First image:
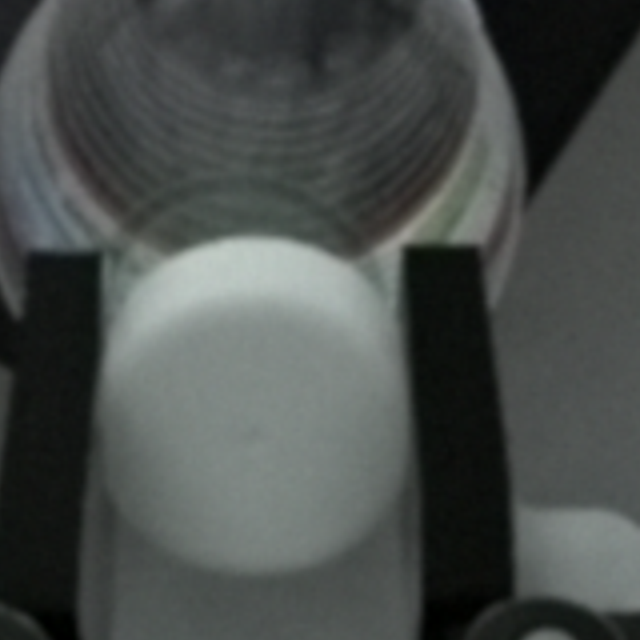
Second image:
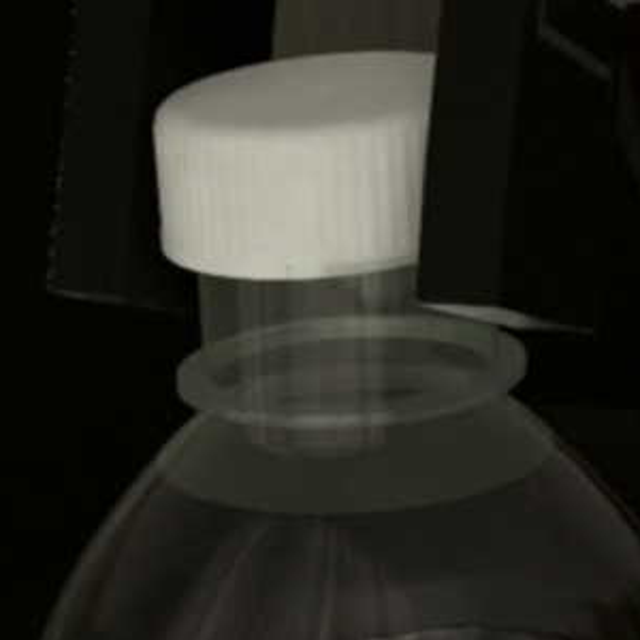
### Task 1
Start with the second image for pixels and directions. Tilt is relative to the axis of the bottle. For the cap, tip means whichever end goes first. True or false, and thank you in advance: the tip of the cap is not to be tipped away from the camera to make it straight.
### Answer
True
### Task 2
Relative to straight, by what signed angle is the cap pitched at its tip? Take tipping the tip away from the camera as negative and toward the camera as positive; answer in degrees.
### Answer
-2°
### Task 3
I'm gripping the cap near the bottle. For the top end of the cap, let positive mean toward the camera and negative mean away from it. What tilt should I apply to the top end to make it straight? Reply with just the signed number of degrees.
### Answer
-2
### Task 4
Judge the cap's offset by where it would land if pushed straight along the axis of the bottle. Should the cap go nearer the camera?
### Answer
Yes
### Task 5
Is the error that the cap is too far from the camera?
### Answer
Yes
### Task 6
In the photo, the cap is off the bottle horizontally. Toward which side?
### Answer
The left side
